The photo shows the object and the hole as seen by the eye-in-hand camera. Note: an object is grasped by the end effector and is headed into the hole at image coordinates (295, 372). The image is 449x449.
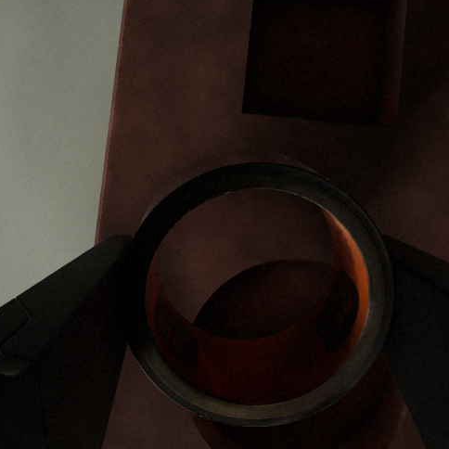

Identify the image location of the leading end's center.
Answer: [244, 255]
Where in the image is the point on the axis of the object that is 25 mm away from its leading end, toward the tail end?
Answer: [257, 297]
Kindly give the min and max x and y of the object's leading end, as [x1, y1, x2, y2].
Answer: [136, 148, 353, 358]
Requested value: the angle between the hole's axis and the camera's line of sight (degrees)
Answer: 18 degrees
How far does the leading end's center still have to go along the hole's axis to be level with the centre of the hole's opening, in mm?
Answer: 11 mm
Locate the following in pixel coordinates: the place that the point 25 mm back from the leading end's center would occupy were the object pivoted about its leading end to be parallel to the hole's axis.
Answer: [252, 270]
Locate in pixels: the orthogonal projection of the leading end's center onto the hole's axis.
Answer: [303, 389]
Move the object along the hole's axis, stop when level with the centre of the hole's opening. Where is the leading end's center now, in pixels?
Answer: [241, 250]
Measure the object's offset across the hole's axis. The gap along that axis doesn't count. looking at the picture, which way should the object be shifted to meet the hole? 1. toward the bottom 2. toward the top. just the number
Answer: 1
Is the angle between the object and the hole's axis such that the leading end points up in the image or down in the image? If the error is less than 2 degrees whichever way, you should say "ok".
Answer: Up
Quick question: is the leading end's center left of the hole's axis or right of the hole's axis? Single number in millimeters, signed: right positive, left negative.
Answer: -12
